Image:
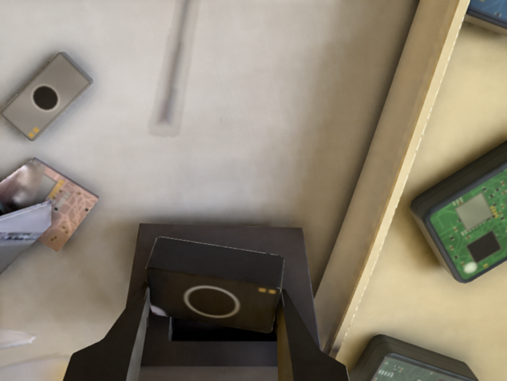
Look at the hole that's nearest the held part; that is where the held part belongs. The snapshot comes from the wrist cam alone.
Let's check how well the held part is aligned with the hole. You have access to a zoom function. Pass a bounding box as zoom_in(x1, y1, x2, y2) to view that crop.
zoom_in(80, 81, 380, 381)
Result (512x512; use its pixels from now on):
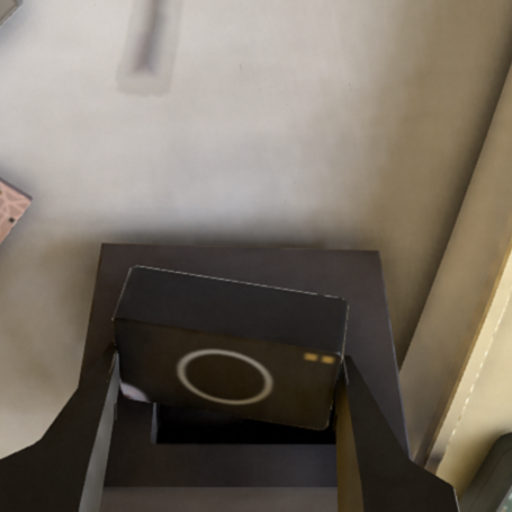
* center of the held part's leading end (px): [229, 388]
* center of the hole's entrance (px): [254, 414]
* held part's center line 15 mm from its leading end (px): [231, 339]
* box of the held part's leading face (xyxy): [120, 346, 332, 432]
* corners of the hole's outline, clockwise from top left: [155, 386], [350, 388], [356, 444], [150, 443]
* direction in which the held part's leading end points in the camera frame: [-0.08, 0.70, 0.71]
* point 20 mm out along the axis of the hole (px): [261, 351]
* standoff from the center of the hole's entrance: 7.7 mm
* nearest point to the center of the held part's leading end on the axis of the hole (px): [256, 391]
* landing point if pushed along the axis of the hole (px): [227, 411]

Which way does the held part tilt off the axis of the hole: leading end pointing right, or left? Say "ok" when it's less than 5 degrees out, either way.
ok

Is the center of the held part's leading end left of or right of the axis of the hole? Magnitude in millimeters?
4.9 mm left

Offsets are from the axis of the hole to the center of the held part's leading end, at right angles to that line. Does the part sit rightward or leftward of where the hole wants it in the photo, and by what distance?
Leftward, 4.9 mm

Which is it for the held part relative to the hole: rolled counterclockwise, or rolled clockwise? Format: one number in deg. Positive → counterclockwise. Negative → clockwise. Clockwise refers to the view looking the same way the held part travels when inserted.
-10

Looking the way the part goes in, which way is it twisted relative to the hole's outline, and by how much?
Clockwise, 10°

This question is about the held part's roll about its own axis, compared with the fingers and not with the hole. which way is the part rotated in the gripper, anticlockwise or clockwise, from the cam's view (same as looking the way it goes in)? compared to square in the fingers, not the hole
clockwise

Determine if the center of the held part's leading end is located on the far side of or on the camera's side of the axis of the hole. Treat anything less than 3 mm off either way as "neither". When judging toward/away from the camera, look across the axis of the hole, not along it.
neither
